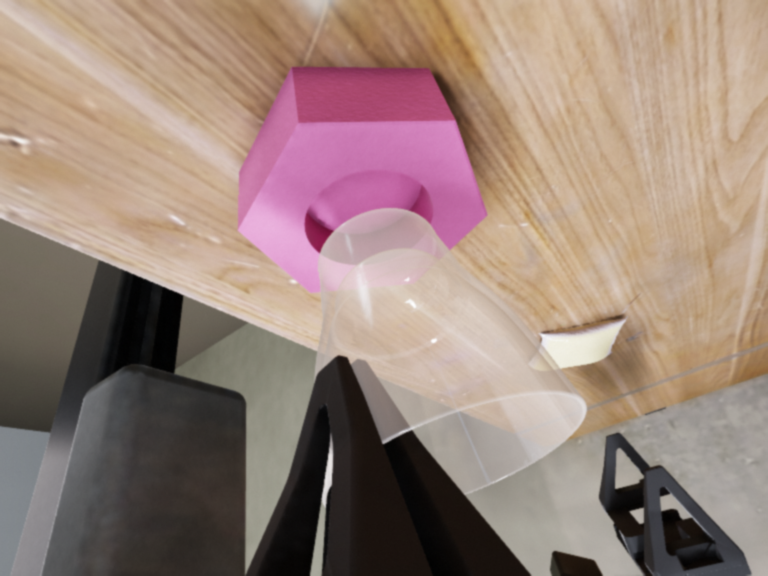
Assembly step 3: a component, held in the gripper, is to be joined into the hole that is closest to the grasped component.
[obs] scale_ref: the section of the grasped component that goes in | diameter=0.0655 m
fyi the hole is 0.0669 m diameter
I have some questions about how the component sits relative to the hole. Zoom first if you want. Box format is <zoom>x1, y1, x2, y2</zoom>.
<zoom>90, 50, 540, 500</zoom>
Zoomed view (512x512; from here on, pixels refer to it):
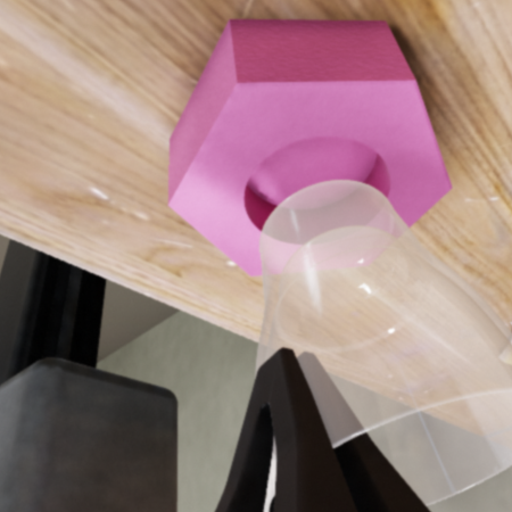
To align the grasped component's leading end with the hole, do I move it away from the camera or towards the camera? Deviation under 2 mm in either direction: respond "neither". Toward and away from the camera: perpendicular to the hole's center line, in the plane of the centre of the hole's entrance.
Towards
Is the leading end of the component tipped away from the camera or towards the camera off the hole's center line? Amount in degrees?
Away, 4°
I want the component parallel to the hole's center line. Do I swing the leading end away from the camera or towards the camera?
Towards
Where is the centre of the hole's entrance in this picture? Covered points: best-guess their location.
x=318, y=197
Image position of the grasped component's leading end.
x=326, y=232
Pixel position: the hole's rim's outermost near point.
x=305, y=138
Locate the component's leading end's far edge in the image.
x=337, y=273
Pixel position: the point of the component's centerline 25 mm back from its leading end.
x=342, y=273
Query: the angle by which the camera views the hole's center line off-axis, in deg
46°
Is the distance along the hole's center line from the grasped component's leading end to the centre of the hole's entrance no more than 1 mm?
No
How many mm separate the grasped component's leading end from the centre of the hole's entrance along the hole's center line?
16.9 mm
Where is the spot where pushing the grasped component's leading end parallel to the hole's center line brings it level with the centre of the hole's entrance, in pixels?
x=320, y=205
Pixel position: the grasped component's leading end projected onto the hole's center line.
x=325, y=224
